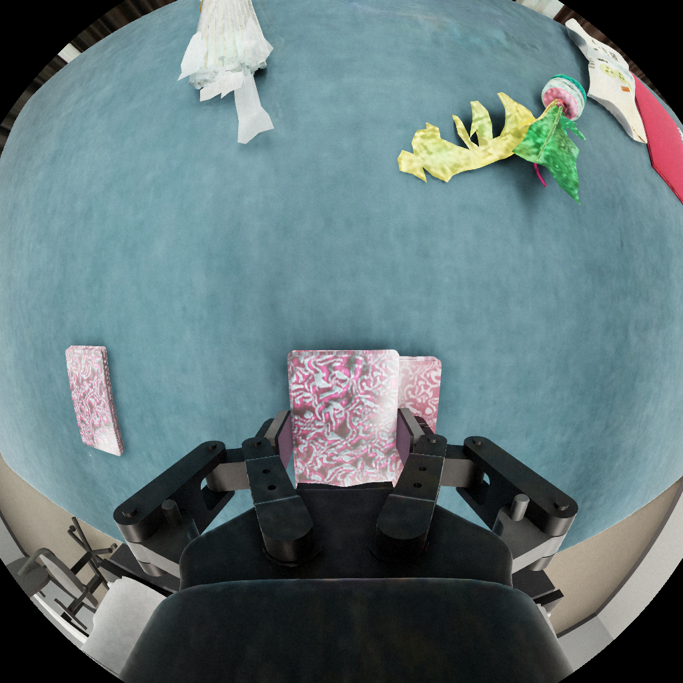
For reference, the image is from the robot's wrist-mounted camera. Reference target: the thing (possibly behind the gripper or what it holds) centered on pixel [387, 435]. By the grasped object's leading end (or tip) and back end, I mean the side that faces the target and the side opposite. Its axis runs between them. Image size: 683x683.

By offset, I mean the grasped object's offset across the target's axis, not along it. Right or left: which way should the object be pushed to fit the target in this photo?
It should be pushed to the right.
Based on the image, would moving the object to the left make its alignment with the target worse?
Yes
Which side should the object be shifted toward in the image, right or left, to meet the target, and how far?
Right, 23.9 mm
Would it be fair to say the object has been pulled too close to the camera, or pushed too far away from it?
pulled
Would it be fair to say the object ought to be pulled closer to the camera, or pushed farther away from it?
pushed
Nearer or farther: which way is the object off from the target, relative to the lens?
Nearer
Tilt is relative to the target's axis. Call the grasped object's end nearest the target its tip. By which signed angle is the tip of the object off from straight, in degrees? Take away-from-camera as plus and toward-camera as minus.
+2°
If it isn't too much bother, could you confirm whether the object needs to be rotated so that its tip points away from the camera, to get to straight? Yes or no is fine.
No
